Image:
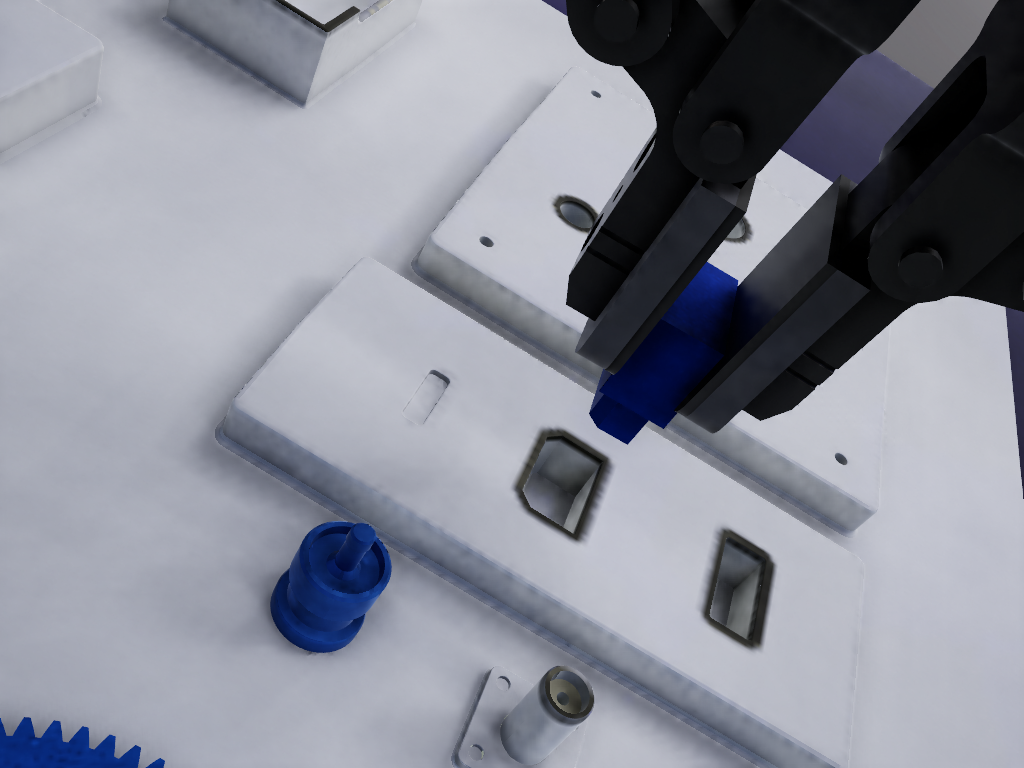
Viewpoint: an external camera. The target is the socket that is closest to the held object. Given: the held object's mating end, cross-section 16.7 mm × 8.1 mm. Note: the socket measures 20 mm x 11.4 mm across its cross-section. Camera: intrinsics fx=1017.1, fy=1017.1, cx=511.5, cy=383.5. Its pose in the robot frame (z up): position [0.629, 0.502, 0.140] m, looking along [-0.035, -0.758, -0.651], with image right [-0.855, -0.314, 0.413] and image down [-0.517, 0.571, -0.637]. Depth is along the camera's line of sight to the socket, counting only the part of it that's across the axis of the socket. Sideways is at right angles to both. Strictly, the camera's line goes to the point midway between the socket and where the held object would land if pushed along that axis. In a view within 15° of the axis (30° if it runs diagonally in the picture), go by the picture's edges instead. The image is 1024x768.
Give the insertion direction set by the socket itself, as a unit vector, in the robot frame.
[0.00, 0.00, -1.00]
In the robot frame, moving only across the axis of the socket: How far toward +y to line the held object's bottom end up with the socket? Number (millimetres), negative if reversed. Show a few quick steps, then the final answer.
Move to the right ≈ 0.8 mm, along [-0.99, 0.17, 0.00]
Move away from the viewer ≈ -2.4 mm, along [-0.17, -0.99, 0.00]
y: 0.8 × 0.17 + -2.4 × -0.99 = 2.5 mm
So: 2.5
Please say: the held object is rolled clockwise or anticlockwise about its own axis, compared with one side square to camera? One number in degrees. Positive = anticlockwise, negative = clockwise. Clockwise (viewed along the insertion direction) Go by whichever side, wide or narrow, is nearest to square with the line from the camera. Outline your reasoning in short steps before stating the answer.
Across its leading end, its midline runs from (595, 390) to (636, 413)
Square to the camera, that would run from (597, 387) to (634, 416)
So it's rolled about 14° anticlockwise
So: 14
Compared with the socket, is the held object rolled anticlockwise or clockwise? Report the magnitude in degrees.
4° anticlockwise
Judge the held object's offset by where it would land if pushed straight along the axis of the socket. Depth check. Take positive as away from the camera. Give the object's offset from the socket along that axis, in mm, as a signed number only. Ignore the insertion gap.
+2.4
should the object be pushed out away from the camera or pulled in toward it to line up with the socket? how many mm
pulled in toward the camera, 2.4 mm
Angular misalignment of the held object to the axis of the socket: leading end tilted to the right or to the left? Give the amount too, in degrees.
1° left
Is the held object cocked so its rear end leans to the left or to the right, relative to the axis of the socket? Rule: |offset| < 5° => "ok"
ok
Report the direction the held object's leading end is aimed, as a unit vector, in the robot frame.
[0.01, 0.00, -1.00]
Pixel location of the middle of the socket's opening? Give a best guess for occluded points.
(562, 479)
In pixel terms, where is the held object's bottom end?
(616, 402)
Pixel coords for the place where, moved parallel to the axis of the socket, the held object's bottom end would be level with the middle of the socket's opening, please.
(564, 469)
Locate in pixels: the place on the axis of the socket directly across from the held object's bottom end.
(614, 412)
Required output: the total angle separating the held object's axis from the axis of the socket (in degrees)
1
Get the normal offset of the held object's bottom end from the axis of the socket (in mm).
2.6
